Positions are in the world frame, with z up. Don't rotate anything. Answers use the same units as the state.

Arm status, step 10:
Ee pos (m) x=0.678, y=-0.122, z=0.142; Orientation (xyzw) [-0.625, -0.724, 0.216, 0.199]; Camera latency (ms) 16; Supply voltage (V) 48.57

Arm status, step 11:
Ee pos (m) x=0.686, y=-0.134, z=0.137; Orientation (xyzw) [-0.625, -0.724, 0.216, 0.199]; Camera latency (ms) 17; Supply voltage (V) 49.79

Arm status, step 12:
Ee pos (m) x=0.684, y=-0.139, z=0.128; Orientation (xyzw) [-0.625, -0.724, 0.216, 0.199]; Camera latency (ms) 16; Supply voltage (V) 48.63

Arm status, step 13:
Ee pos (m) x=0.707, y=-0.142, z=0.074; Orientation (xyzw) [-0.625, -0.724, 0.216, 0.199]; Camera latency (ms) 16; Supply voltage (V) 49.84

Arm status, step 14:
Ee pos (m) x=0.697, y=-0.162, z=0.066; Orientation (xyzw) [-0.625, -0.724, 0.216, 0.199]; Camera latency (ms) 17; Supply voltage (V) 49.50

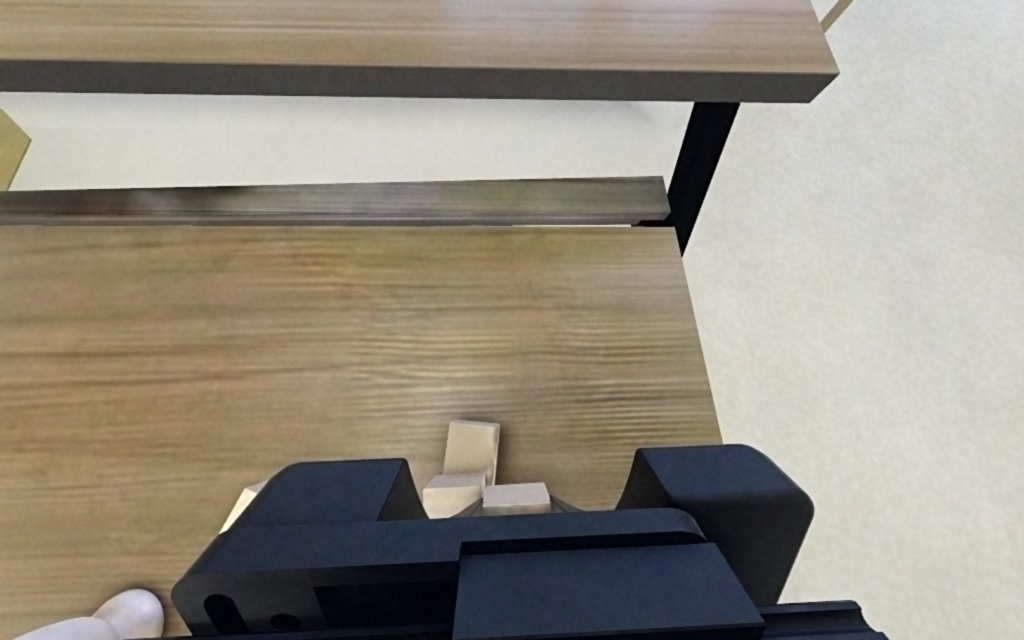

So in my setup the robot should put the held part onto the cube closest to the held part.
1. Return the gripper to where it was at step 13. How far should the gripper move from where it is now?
x=0.010, y=0.020, z=0.008
